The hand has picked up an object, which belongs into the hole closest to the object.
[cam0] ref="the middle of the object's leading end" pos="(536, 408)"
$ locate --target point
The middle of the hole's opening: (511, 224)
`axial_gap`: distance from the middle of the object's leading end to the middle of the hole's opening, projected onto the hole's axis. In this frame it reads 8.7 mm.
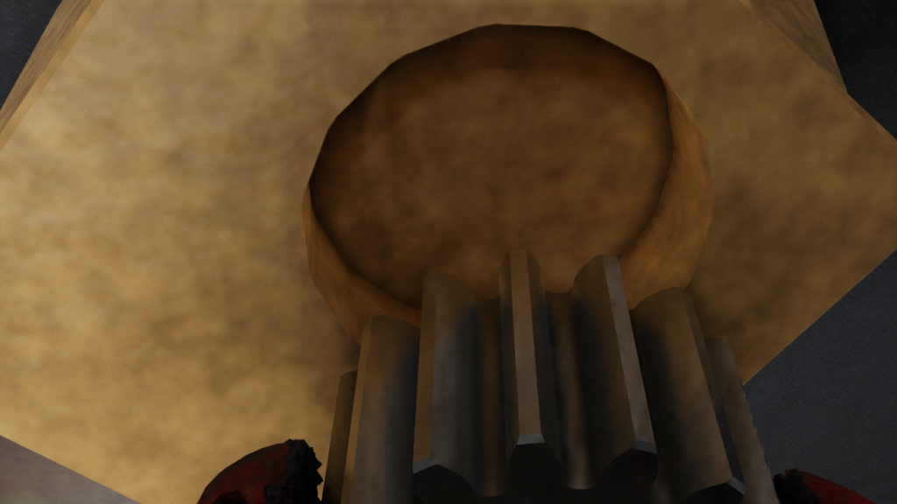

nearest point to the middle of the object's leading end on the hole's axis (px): (524, 266)
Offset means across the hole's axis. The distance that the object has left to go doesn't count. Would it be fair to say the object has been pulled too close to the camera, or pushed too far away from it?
pushed
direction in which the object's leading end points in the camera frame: [0.02, -0.58, 0.82]
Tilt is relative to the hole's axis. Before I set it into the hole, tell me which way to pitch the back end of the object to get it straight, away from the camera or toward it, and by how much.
Toward the camera by 3°
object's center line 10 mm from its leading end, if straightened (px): (553, 471)
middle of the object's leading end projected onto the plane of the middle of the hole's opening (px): (523, 360)
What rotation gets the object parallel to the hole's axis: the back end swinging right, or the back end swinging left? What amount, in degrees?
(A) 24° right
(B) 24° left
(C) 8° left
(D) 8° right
D
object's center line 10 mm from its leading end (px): (541, 478)
